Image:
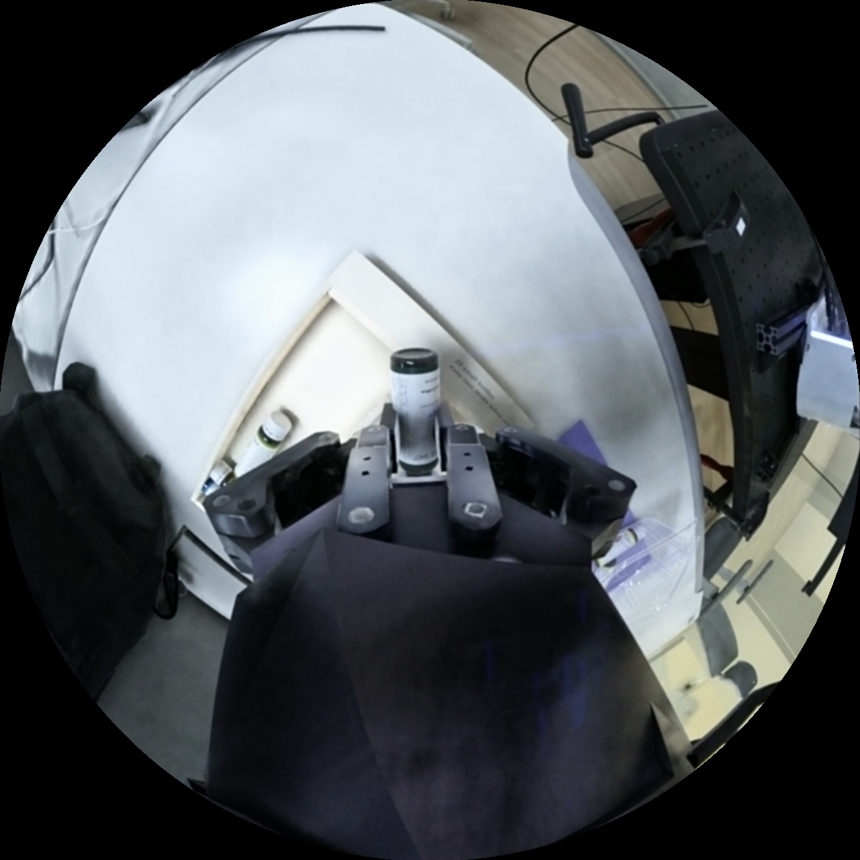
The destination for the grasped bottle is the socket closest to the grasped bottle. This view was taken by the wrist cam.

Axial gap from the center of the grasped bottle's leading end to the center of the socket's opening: 3 mm

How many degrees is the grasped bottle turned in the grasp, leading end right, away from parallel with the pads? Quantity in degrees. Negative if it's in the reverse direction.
0

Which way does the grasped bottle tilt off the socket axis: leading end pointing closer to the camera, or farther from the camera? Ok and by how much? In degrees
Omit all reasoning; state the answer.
7° farther

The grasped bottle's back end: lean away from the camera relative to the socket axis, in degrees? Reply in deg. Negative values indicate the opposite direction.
-7
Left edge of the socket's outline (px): [398, 478]
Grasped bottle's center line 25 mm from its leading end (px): [417, 435]

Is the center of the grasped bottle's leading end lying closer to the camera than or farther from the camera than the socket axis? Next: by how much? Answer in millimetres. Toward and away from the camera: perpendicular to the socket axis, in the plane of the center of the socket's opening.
2 mm farther
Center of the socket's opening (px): [418, 477]
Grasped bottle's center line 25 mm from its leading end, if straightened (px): [417, 432]
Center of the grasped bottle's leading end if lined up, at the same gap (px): [418, 473]

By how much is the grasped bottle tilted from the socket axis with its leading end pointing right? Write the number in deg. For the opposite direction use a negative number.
0

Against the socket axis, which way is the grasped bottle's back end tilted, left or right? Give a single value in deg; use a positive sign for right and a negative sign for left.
0
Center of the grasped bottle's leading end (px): [419, 472]
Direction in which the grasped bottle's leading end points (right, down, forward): [0.02, 0.87, 0.49]
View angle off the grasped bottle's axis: 52°
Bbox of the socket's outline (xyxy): [398, 467, 439, 488]
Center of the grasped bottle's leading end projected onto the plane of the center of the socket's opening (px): [419, 476]
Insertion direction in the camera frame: [0.01, 0.92, 0.38]
